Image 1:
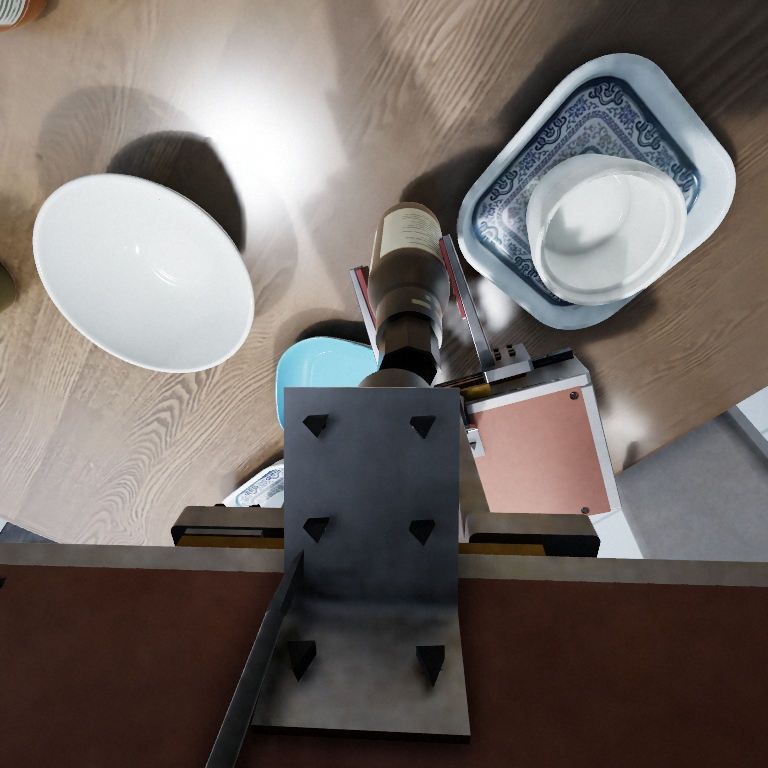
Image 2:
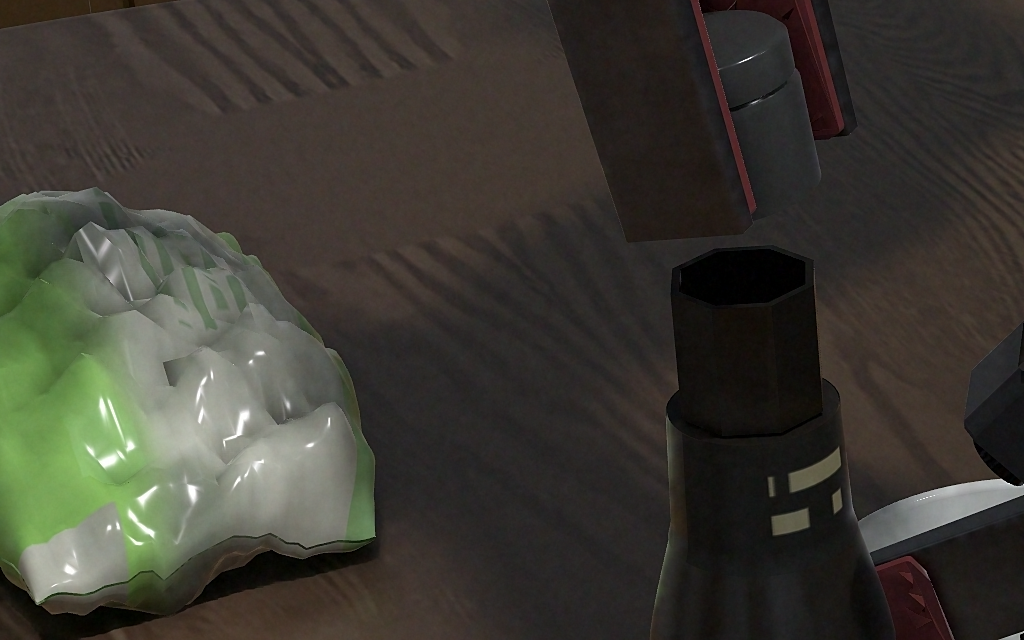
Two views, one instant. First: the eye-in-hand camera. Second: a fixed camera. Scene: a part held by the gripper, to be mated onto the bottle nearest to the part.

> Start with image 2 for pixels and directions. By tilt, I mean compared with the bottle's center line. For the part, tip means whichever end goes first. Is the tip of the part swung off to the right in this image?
Yes.
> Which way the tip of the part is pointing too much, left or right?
It points too much to the right.
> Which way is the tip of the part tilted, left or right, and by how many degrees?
Right, 7 degrees
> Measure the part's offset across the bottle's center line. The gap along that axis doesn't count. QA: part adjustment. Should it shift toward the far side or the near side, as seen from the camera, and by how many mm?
Far side, 6 mm
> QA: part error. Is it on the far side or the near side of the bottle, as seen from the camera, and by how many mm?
Near side, 6 mm
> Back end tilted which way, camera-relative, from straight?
Away from the camera.
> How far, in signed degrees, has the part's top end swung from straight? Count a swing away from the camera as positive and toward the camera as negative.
+3°
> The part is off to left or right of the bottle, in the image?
Left
